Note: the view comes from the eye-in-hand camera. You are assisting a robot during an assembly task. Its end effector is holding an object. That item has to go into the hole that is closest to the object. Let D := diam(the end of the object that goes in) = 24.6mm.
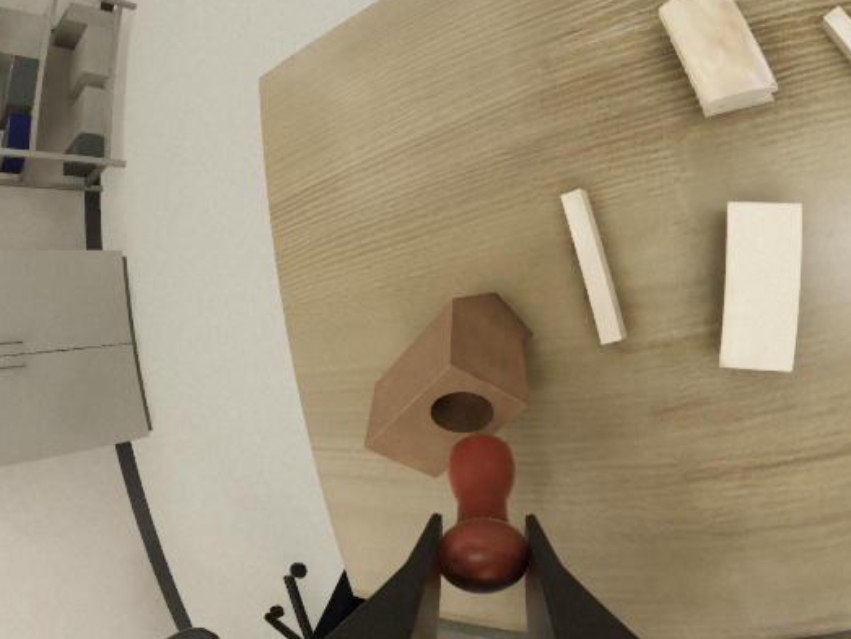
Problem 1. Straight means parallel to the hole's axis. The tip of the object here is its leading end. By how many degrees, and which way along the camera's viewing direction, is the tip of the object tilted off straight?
14° away from the camera
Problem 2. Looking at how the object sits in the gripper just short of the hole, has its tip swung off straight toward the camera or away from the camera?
Its tip has swung 14° away from the camera.
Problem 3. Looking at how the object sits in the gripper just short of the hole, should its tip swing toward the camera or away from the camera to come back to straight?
Its tip should swing 14° toward the camera.
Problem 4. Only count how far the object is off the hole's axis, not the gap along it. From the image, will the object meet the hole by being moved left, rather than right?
Yes
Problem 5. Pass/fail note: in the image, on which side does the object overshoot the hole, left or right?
Right
